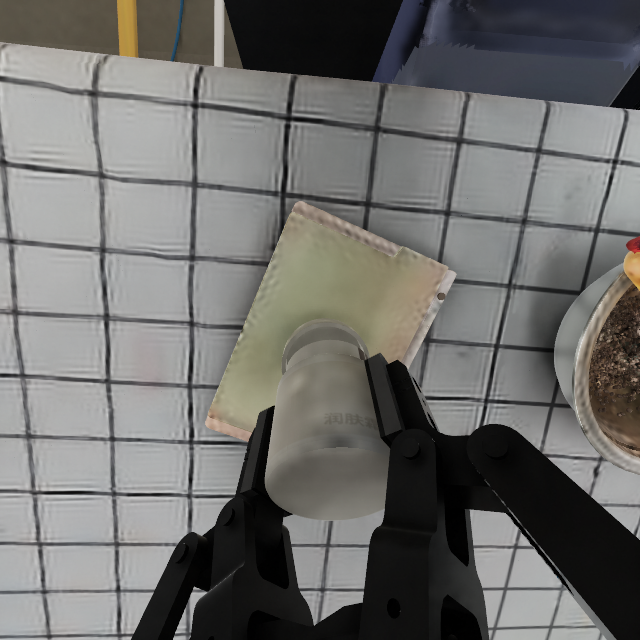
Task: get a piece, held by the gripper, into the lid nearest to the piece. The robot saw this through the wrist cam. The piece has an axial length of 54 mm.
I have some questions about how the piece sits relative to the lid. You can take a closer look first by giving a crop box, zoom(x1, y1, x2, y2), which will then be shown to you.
zoom(210, 260, 450, 500)
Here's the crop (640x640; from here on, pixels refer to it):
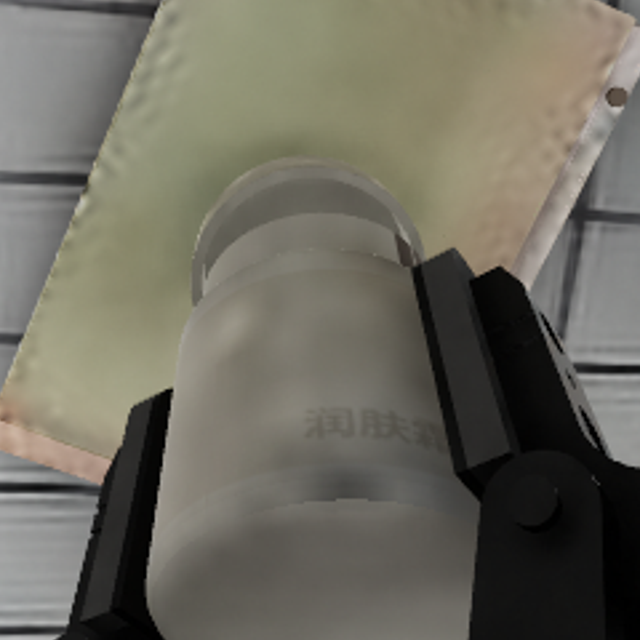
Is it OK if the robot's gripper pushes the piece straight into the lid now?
No. Swing the piece's rear end 8° to the right and 21° nearer to the camera, pivoting on its leading end. Then guide it straight in.
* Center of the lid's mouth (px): (310,283)
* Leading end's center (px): (317,304)
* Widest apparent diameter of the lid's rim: 217 px
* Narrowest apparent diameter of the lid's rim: 204 px
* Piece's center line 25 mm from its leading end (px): (325,418)
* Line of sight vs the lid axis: 21°
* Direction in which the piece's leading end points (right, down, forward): [-0.02, -0.54, 0.84]
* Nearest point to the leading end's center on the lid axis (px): (315,303)
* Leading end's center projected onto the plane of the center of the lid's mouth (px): (312,283)
